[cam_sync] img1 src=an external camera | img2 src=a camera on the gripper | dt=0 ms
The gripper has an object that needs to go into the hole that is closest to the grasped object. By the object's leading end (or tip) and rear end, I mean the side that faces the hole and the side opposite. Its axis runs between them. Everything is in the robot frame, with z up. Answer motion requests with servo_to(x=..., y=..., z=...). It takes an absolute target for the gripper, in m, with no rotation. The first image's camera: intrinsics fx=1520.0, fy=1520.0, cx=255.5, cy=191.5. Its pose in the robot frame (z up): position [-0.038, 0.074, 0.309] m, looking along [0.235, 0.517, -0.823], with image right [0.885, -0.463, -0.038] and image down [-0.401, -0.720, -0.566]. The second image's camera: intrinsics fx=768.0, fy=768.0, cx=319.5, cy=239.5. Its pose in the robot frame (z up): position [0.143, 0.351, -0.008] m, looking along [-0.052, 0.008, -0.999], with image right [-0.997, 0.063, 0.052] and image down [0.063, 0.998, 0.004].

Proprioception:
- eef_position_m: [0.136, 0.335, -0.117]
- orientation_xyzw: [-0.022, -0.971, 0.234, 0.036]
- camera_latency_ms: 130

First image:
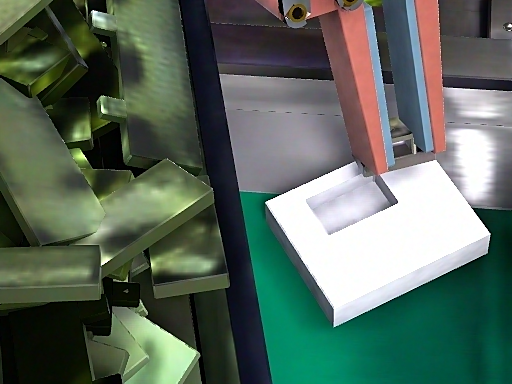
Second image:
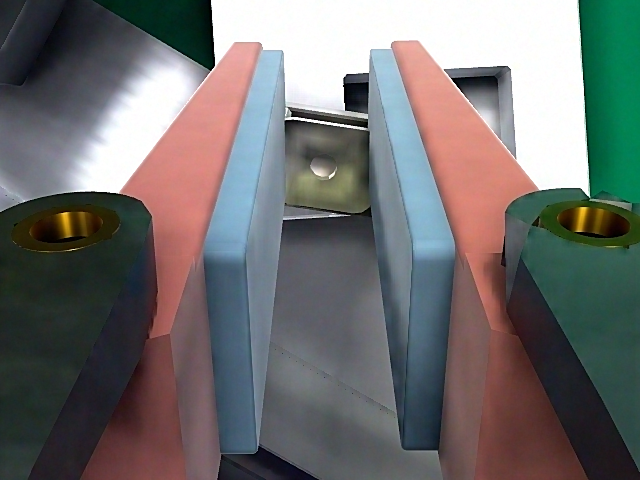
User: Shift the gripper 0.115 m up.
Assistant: servo_to(x=0.136, y=0.335, z=-0.002)

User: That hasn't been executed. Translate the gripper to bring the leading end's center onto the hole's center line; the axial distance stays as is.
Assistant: servo_to(x=0.116, y=0.330, z=-0.117)
